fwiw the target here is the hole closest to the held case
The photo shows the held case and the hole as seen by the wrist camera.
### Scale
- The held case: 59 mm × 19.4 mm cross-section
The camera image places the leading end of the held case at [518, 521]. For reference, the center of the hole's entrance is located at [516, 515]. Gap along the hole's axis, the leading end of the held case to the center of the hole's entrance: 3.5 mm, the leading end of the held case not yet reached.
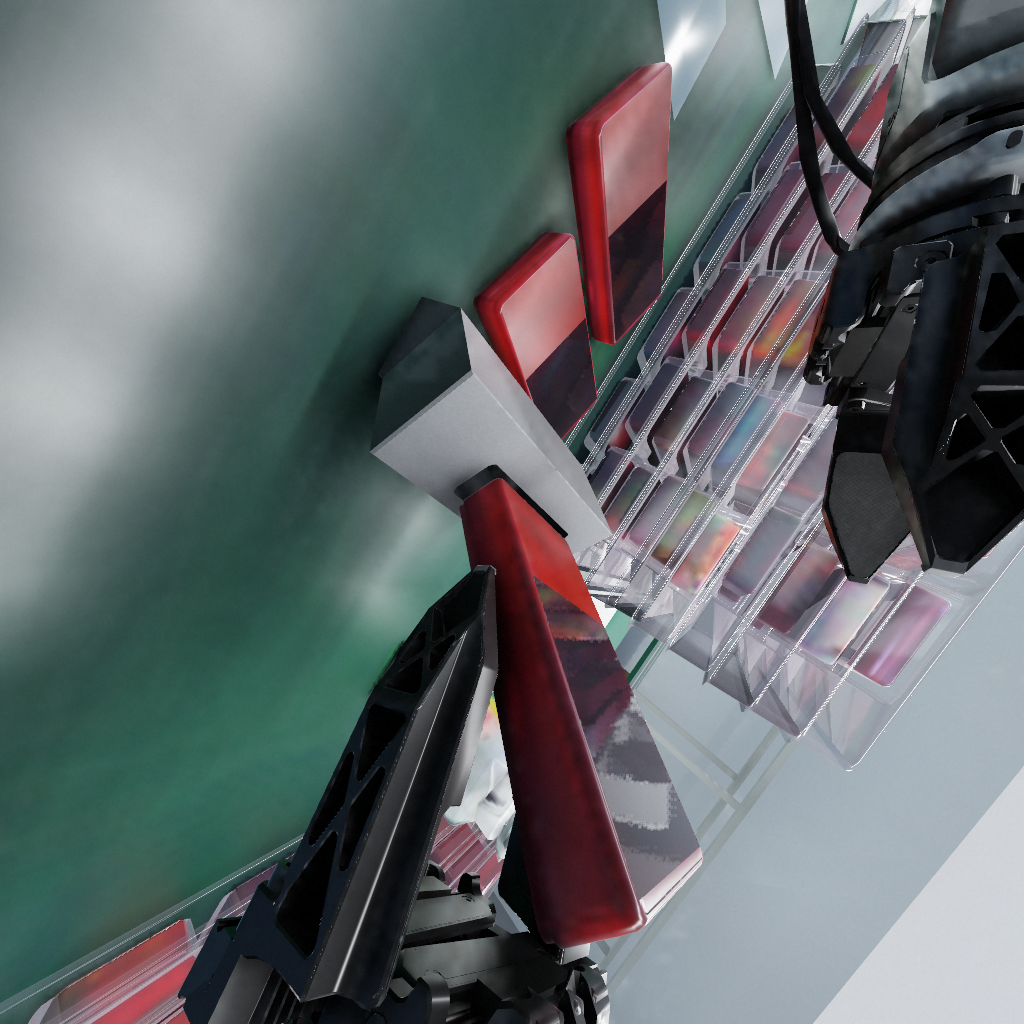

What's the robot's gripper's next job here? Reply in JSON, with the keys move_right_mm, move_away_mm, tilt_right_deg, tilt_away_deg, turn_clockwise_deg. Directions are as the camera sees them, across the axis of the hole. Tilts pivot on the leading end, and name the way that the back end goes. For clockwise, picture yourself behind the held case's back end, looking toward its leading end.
{"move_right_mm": 0.0, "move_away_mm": -0.3, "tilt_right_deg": -4, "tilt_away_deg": 0, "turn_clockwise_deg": -1}
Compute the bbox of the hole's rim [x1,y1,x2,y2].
[450, 462, 569, 555]
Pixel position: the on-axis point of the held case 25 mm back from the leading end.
[533, 569]
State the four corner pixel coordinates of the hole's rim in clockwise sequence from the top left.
[450, 491], [493, 462], [569, 535], [533, 555]
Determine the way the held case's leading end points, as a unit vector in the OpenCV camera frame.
[-0.23, -0.70, 0.67]
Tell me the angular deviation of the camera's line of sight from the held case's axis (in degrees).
50
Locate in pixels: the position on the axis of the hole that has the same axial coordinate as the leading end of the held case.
[518, 521]
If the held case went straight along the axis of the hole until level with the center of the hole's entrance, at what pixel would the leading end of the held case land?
[516, 516]
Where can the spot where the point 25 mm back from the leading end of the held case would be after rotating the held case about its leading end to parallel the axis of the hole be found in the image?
[529, 570]
